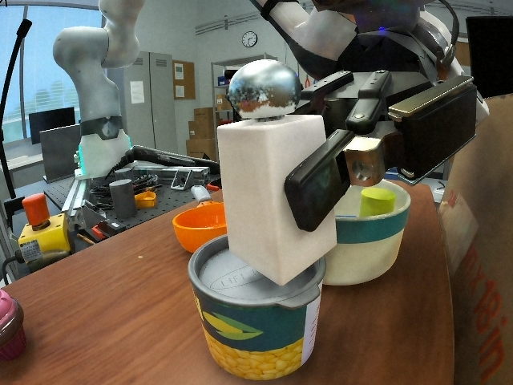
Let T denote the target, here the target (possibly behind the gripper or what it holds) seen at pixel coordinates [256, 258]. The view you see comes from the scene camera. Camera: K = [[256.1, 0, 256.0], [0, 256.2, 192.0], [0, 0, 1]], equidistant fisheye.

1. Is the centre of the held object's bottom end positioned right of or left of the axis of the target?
right
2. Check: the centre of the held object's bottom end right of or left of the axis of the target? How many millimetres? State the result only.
right, 12.2 mm
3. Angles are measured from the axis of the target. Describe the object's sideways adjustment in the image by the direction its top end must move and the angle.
Right, 5°
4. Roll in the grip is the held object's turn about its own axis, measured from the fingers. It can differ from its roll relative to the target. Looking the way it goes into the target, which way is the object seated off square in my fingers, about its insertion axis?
Clockwise
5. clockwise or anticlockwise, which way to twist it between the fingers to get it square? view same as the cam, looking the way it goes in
anticlockwise
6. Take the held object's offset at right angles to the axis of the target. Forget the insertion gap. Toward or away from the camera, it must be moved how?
Away from the camera
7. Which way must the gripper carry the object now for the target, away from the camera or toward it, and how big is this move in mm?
Away from the camera, 5.8 mm.
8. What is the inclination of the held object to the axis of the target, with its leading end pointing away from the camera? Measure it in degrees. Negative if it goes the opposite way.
4
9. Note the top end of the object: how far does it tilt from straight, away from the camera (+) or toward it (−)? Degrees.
-4°
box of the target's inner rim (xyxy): [194, 231, 318, 299]
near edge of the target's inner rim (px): (254, 300)
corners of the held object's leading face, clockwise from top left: (228, 252), (283, 222), (338, 245), (281, 288)
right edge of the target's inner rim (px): (318, 256)
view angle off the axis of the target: 57°
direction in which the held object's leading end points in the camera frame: [0.13, 0.92, 0.37]
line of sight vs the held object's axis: 55°
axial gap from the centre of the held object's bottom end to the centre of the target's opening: 8.0 mm
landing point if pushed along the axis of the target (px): (282, 264)
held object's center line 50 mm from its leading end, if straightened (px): (281, 134)
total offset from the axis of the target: 13.5 mm
